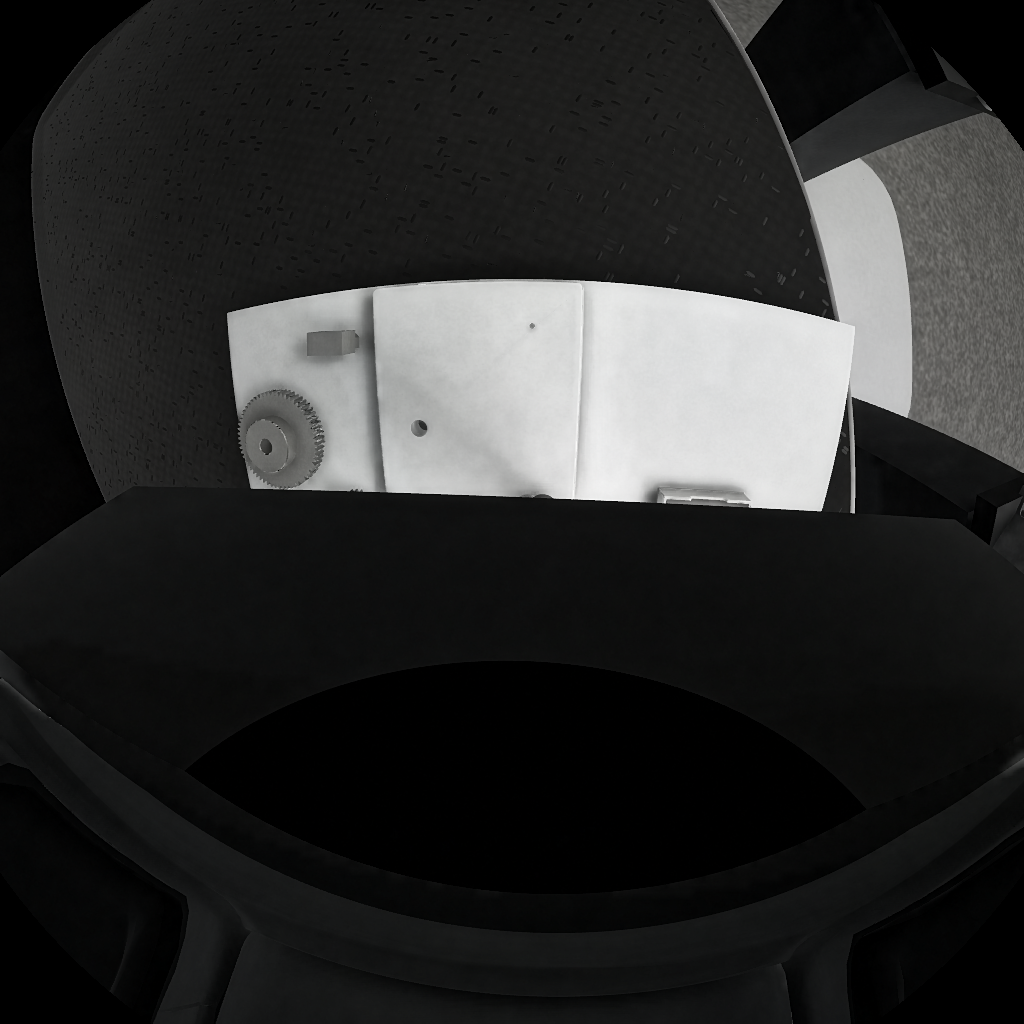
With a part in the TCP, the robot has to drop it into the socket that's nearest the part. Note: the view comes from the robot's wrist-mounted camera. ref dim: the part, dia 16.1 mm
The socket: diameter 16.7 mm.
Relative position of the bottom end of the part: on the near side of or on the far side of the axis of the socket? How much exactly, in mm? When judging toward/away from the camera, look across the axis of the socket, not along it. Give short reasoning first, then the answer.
Leading end at [542, 508], socket at [528, 508]
Gap along the axis ≈ 5.7 mm
Pushed straight in, it lands at [542, 504]
Its miss has a component of 6.0 px to the near side
Scale that way ≈ 1.69 px/mm
Offset = 6.0 / 1.69 = 3.6 mm
Answer: Near side, 3.6 mm
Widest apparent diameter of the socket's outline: 31 px
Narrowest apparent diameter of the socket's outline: 28 px
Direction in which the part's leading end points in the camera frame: [0.08, -0.28, 0.96]
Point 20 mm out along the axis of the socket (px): [525, 525]
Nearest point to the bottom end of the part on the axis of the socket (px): [527, 513]
